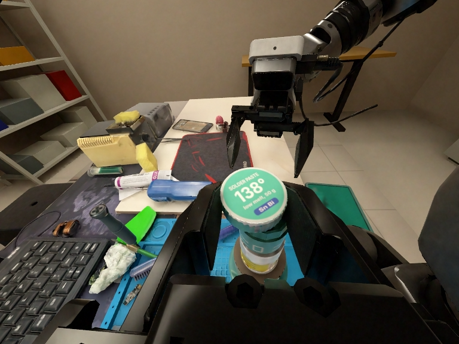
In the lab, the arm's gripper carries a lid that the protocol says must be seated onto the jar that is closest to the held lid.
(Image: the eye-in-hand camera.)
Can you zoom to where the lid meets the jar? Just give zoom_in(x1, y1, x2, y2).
zoom_in(190, 150, 310, 270)
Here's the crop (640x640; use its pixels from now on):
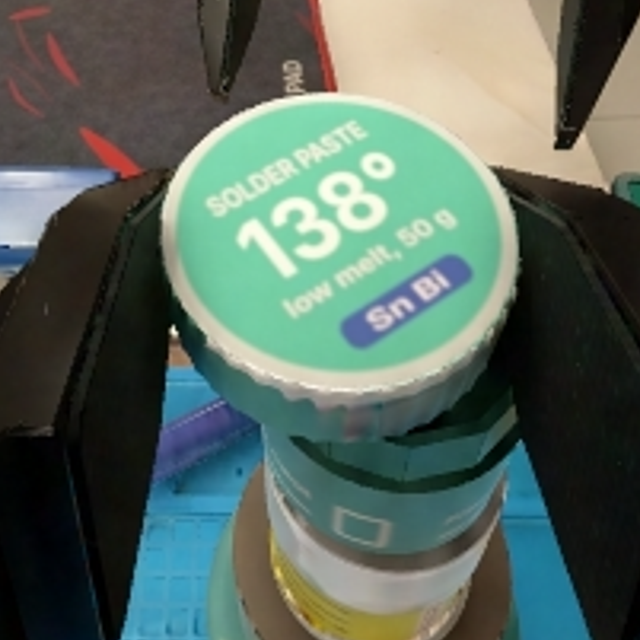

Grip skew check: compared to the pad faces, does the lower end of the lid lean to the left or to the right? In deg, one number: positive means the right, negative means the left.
-1

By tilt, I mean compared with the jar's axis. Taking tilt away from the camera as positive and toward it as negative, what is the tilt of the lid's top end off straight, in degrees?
-5°

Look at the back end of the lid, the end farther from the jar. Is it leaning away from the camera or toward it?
Toward it

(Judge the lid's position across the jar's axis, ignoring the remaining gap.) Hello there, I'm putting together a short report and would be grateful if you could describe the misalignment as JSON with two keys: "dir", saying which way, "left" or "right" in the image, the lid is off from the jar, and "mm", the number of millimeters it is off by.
{"dir": "left", "mm": 8}

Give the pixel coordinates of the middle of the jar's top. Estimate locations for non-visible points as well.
(397, 313)

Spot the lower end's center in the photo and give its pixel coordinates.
(330, 279)

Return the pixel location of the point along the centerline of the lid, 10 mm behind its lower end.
(334, 231)

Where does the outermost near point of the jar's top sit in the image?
(387, 445)

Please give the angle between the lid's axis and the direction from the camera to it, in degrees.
31°

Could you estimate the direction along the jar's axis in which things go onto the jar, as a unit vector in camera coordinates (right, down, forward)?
[0.07, 0.72, 0.69]

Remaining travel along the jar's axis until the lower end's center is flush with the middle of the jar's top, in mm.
5 mm

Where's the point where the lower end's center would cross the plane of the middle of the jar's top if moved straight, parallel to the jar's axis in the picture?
(328, 305)
